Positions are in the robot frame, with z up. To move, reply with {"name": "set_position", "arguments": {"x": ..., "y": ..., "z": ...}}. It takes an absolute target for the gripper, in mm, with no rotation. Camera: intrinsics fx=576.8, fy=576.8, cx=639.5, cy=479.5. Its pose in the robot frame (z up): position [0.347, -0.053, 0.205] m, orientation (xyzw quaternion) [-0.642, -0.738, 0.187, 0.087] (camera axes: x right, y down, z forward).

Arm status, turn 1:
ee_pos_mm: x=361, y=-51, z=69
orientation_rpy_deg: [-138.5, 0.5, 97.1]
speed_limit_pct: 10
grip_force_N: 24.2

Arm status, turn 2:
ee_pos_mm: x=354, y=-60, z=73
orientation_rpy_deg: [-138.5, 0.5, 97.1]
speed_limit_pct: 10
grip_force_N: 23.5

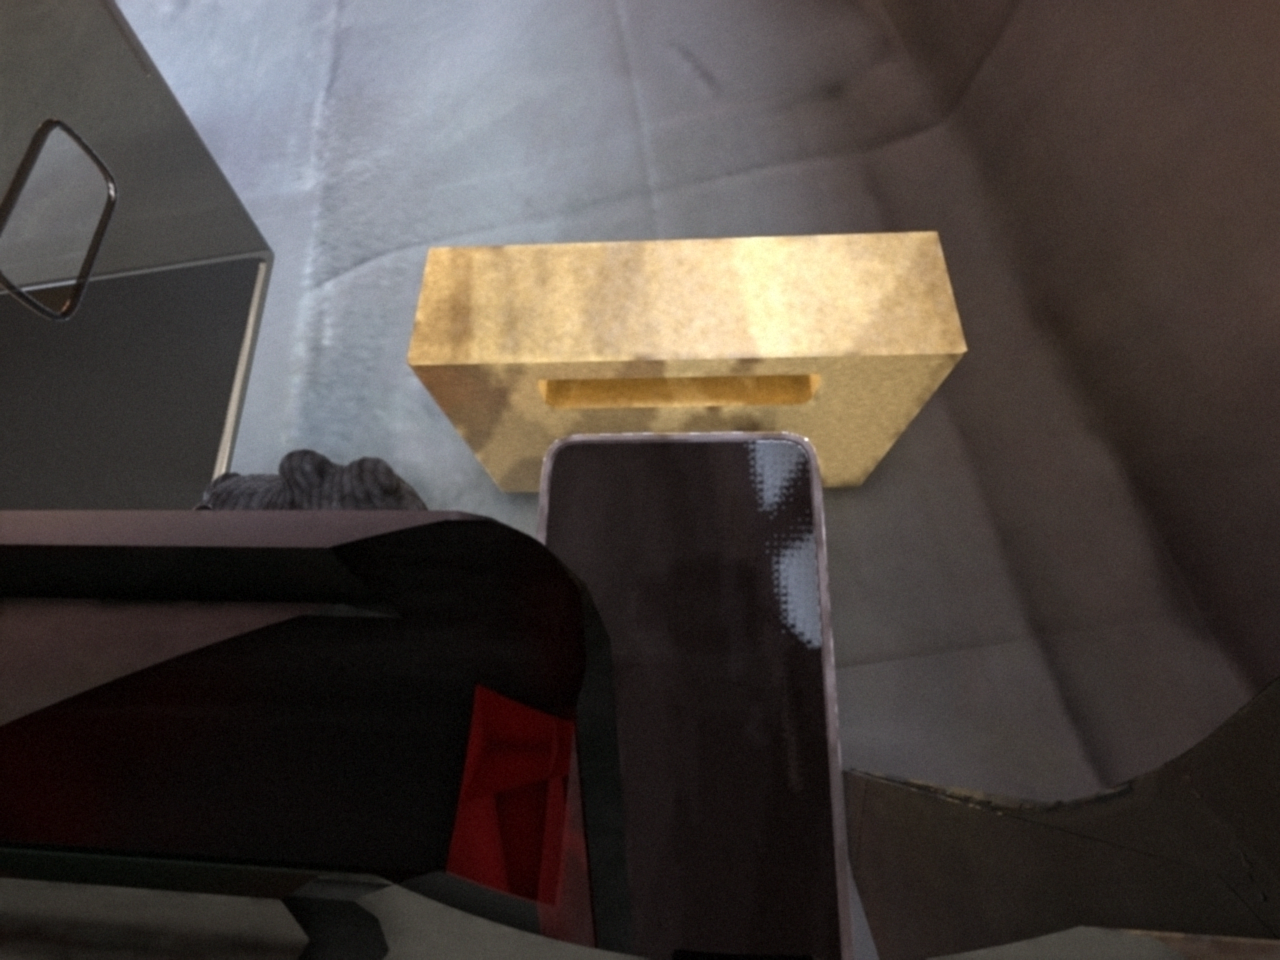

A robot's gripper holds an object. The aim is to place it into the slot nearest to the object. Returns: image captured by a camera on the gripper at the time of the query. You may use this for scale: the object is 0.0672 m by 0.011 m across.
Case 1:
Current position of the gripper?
x=354, y=-60, z=73

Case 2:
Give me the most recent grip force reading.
23.5 N

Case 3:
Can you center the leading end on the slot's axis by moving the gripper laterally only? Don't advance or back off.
{"name": "set_position", "arguments": {"x": 354, "y": -60, "z": 75}}

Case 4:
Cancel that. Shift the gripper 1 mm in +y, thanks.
{"name": "set_position", "arguments": {"x": 354, "y": -59, "z": 73}}

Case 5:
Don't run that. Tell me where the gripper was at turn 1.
x=361, y=-51, z=69
